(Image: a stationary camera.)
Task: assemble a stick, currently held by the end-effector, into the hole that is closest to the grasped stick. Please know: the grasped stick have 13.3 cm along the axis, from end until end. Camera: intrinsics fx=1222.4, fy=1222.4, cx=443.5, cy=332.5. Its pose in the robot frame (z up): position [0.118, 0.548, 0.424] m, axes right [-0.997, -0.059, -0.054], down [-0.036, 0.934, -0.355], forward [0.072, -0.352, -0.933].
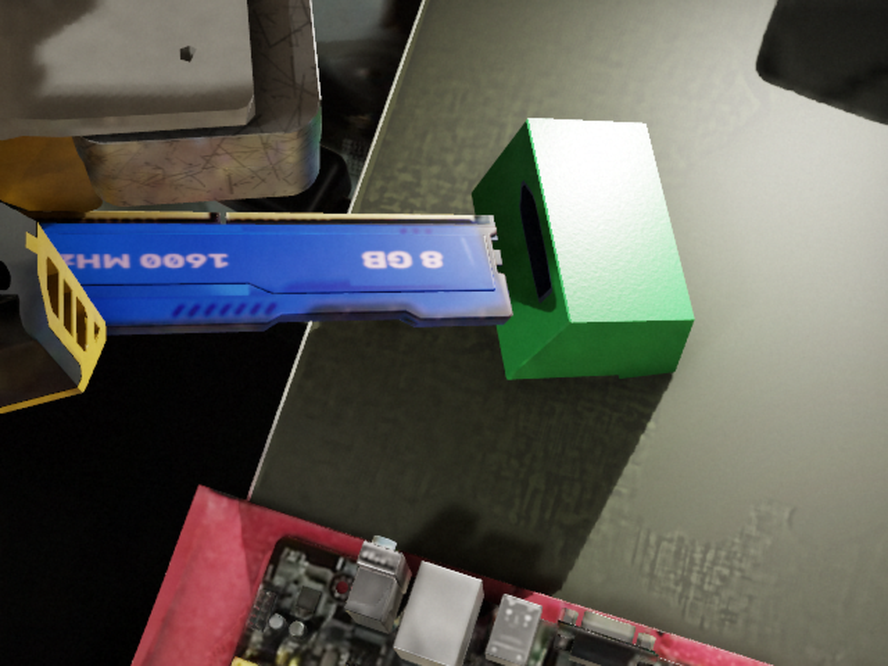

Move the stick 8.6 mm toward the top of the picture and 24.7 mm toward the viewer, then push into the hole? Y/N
No. That move goes the wrong way. Move the stick 8.6 mm toward the top of the picture and 24.7 mm away from the viewer. Then guide it straight in.
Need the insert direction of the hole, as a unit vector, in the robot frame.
[-0.90, -0.21, -0.39]
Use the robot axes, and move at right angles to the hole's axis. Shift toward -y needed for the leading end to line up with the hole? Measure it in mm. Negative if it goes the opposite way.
16.7
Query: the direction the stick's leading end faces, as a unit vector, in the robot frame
[-0.90, -0.21, -0.39]
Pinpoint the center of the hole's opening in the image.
(534, 238)
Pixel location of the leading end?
(502, 267)
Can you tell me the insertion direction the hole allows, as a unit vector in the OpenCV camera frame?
[0.93, -0.02, 0.37]
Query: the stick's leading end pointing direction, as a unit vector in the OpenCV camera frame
[0.93, -0.03, 0.37]
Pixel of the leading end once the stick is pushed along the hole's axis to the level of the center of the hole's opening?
(571, 267)
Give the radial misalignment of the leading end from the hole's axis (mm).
26.1
